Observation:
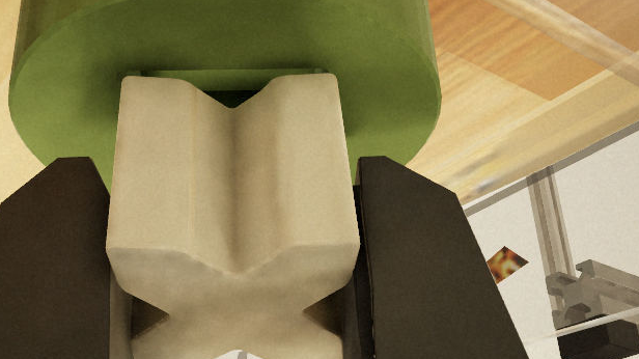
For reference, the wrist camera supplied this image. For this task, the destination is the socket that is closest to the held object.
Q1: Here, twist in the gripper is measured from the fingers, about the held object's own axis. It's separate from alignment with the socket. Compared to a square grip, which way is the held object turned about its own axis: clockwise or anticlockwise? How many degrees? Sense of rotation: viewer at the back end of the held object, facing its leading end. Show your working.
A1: Across its leading end, its midline runs from (131, 148) to (332, 145)
Square in the fingers, that would run from (132, 151) to (332, 143)
So it's rolled about 2° clockwise
Answer: clockwise, 2°
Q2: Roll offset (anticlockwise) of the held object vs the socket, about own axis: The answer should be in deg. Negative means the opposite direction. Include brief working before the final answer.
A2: Across its leading end, its midline runs from (131, 148) to (332, 145)
Matched to the socket, that would run from (131, 149) to (332, 144)
So it's rolled about 1° clockwise
Answer: -1
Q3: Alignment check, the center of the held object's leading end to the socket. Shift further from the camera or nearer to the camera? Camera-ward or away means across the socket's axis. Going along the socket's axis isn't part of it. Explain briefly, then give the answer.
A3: Leading end at (232, 147), socket at (226, 127)
Gap along the axis ≈ 5.3 mm
Pushed straight in, it lands at (231, 111)
Its miss has a component of 15.9 px nearer to the camera
Scale that way ≈ 4.24 px/mm
Offset = 15.9 / 4.24 = 3.8 mm
Answer: further
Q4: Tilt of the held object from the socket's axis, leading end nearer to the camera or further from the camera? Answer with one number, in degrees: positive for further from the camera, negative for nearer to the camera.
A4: 12
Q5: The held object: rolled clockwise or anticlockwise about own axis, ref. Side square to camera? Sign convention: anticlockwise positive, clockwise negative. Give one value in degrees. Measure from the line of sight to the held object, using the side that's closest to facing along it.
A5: 0
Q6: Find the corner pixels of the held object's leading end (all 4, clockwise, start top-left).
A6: (121, 74), (340, 71), (324, 208), (140, 212)
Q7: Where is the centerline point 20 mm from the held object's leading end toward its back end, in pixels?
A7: (235, 280)
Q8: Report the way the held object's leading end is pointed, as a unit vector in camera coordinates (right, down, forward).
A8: [-0.03, -0.75, 0.66]
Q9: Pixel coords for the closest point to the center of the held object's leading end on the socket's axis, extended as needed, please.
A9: (226, 162)
